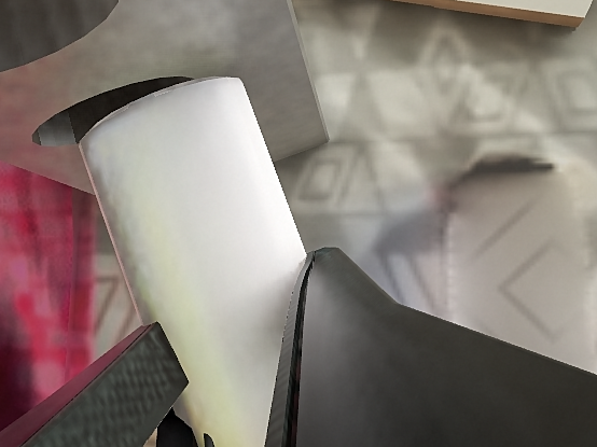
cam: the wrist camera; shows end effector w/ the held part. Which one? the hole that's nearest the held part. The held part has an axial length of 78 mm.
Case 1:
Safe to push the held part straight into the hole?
Not yet. Tilt the held part's tail end 4° to the left and 5° toward the viewer, pivoting on its leading end. Move the held part 6 mm to the left and 4 mm away from the viewer. Then slide it straight in.
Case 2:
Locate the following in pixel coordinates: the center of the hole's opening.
[115, 113]
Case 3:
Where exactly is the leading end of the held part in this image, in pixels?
[156, 106]
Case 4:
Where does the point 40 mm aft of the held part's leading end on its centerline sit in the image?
[253, 375]
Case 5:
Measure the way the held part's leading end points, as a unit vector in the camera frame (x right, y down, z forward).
[-0.34, -0.94, 0.07]
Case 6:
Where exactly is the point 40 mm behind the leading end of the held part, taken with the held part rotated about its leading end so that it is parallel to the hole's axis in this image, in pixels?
[237, 383]
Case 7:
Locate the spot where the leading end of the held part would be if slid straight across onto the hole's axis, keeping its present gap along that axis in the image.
[119, 128]
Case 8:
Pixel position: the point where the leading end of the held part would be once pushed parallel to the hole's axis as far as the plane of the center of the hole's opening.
[152, 91]
